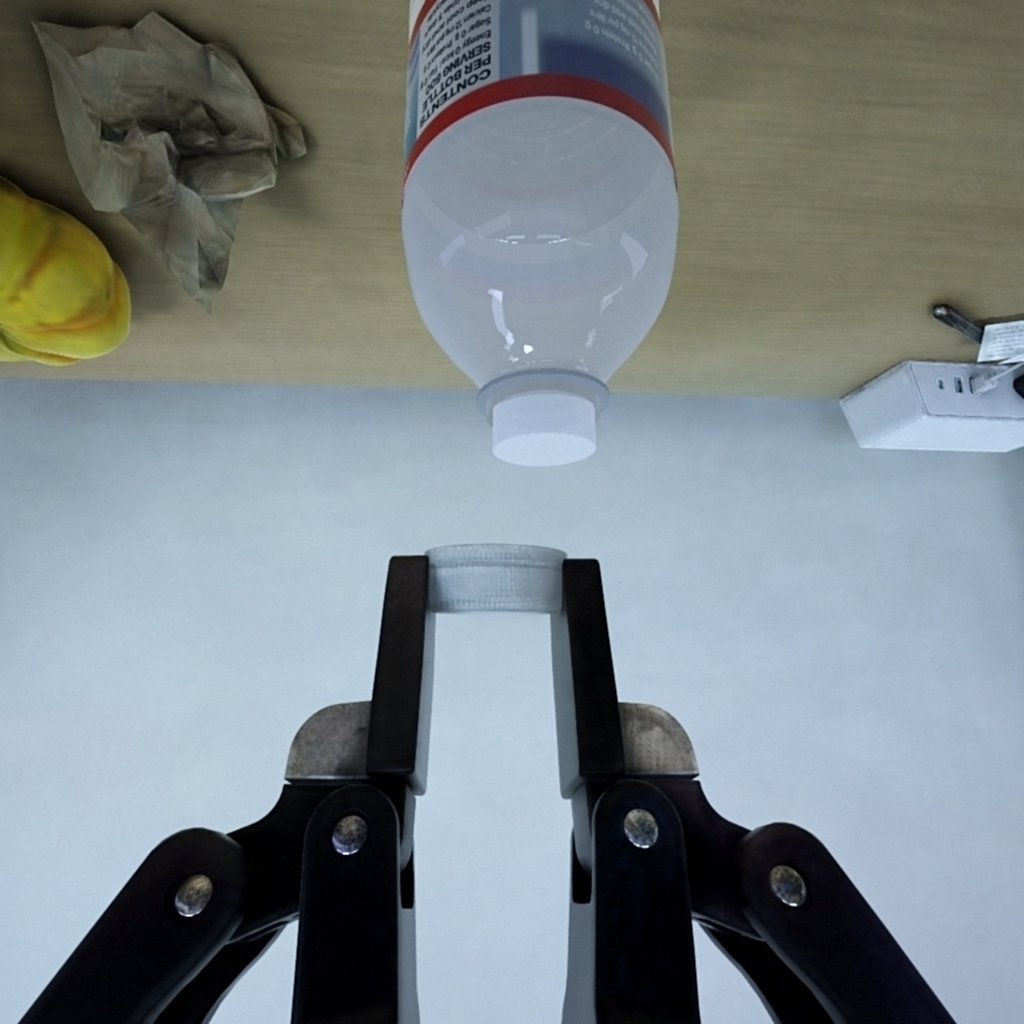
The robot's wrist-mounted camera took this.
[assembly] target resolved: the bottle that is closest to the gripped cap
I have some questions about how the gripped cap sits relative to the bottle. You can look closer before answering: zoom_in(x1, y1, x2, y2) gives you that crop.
zoom_in(350, 360, 660, 670)
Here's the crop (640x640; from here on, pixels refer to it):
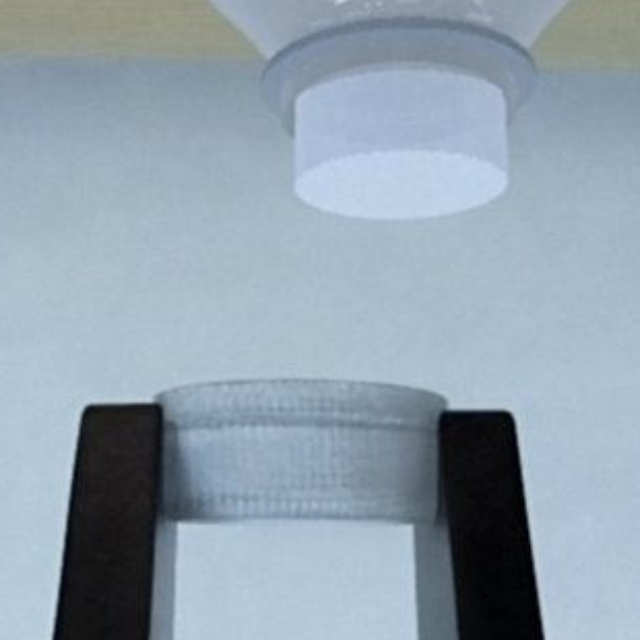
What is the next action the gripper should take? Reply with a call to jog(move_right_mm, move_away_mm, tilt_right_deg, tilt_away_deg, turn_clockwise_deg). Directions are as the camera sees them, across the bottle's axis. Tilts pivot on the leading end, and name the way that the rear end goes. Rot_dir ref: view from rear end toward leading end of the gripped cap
jog(10.2, 5.0, 1, -1, 0)
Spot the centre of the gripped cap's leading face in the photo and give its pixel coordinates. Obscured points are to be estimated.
(301,400)
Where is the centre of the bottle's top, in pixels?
(400,188)
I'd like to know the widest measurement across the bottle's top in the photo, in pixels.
214
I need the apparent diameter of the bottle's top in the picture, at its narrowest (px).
70
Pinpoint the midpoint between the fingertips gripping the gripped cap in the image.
(299,458)
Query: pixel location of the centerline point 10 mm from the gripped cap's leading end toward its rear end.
(300,506)
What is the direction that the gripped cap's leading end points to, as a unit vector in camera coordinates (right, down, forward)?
[0.00, -0.98, 0.21]
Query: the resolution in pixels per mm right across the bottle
9.6
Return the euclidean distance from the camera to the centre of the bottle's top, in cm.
11.8 cm
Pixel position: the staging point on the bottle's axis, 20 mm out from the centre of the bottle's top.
(405,378)
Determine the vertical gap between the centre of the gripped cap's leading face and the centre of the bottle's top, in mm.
22.8
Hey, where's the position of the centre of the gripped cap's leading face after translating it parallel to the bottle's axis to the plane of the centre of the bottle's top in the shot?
(300,174)
